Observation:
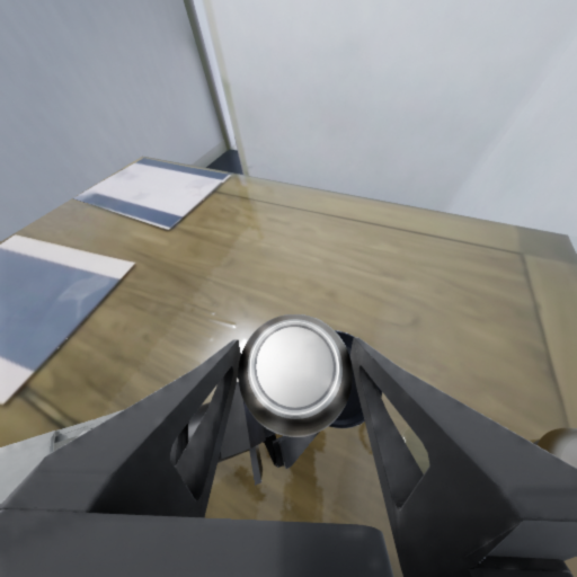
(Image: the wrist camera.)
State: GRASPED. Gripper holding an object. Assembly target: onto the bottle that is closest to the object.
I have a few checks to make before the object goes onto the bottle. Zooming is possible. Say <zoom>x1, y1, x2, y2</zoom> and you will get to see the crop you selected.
<zoom>110, 260, 410, 560</zoom>
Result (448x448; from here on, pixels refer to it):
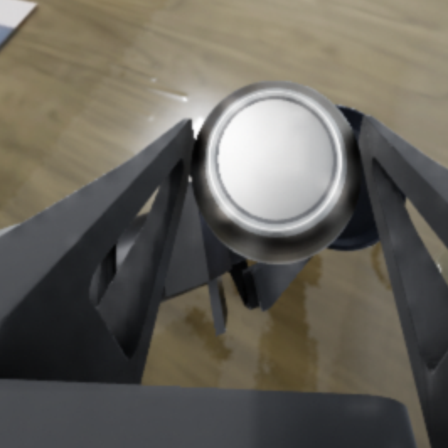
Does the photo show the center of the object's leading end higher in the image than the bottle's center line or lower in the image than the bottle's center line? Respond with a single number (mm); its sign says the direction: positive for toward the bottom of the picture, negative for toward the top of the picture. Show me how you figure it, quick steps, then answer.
Leading end at (275, 160), bottle at (336, 168)
Gap along the axis ≈ 18.5 mm
Pushed straight on, it lands at (276, 169)
Its miss has a component of 0.1 px toward the bottom of the picture
Scale that way ≈ 2.45 px/mm
Offset = 0.1 / 2.45 = 0.0 mm
So: 0.0
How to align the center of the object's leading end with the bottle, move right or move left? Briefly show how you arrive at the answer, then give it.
Leading end at (275, 160), bottle at (336, 168)
Gap along the axis ≈ 18.5 mm
Pushed straight on, it lands at (276, 169)
Its miss has a component of 59.6 px left
Scale that way ≈ 2.28 px/mm
Offset = 59.6 / 2.28 = 26.1 mm
So: right
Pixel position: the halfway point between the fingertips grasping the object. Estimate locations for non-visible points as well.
(275, 129)
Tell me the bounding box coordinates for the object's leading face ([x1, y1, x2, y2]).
[193, 86, 359, 263]
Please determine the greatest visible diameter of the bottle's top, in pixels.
153 px
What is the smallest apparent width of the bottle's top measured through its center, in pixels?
132 px
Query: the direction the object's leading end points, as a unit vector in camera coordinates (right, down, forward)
[0.04, 0.56, 0.83]
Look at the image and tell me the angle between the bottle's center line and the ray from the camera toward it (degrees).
13°
